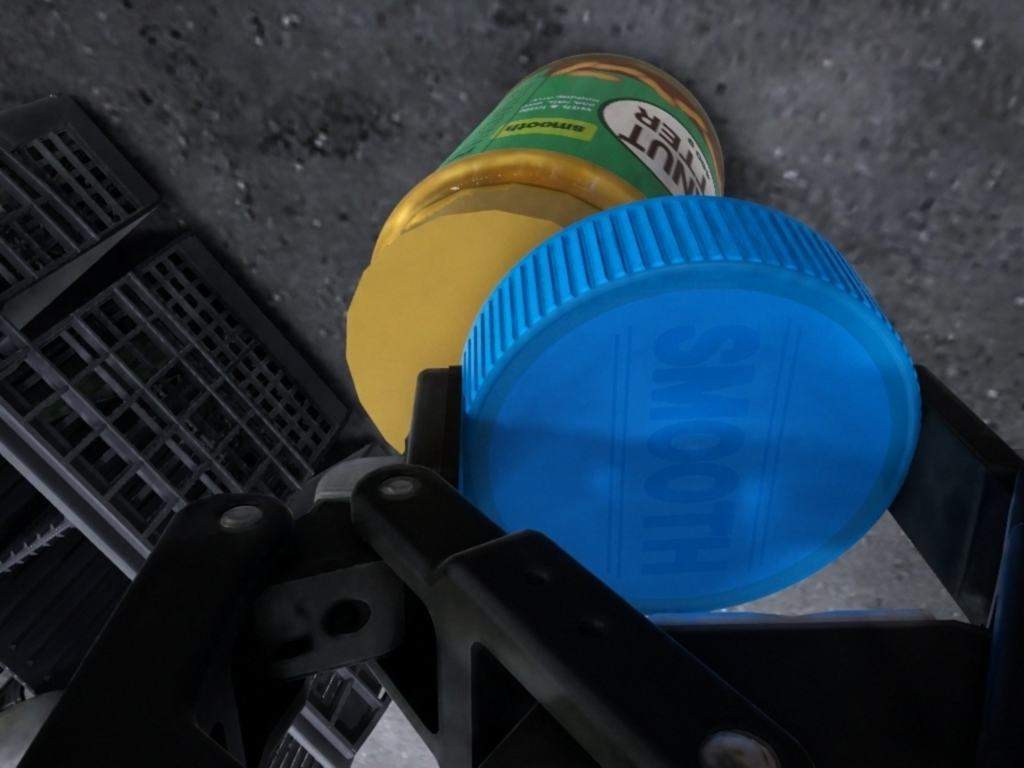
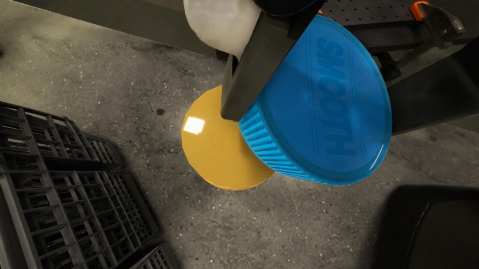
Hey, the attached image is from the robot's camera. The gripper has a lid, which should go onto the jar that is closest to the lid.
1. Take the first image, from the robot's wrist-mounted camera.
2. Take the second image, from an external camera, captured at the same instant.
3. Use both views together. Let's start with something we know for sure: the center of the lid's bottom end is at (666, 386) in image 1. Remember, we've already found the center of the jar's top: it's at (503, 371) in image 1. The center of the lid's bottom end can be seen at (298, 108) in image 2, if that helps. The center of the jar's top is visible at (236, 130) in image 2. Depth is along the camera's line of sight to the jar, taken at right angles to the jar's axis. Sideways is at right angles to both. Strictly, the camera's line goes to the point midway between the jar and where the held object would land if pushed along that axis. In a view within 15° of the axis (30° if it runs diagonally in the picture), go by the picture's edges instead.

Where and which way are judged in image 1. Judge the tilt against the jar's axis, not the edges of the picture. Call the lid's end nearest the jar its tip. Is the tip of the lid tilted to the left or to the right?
The tip is tilted to the left.
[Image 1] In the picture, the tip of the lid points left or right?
left
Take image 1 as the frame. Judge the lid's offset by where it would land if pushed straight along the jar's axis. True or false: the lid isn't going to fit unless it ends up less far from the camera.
False
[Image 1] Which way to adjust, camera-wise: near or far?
Far.
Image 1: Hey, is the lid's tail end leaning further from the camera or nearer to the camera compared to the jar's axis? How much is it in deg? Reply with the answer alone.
1 degree further
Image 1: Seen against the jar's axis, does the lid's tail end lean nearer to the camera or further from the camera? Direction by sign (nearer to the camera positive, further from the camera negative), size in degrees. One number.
-1
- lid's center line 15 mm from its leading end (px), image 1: (681, 441)
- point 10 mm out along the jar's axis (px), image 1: (490, 397)
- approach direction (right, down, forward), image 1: [0.24, -0.50, 0.83]
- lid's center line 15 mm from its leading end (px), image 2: (322, 97)
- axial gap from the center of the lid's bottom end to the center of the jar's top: 14 mm
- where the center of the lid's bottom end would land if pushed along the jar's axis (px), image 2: (288, 118)
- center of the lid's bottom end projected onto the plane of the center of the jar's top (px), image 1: (674, 347)
